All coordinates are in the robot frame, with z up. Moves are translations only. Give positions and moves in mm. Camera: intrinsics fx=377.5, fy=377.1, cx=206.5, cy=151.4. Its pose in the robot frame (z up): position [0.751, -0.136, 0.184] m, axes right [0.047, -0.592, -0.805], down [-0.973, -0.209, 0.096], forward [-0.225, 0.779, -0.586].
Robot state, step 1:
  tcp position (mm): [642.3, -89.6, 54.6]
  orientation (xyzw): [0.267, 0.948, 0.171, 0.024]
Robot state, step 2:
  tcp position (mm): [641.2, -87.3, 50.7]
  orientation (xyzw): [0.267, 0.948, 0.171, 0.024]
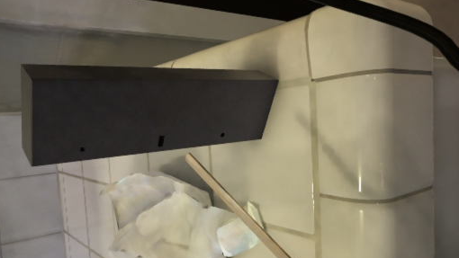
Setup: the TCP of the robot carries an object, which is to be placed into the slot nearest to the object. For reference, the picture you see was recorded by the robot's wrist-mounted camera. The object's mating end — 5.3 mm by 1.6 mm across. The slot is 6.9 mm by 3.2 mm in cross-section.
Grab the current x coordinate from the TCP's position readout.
641.2

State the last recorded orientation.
[0.267, 0.948, 0.171, 0.024]

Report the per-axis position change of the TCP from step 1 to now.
[-1.1, 2.3, -3.9]
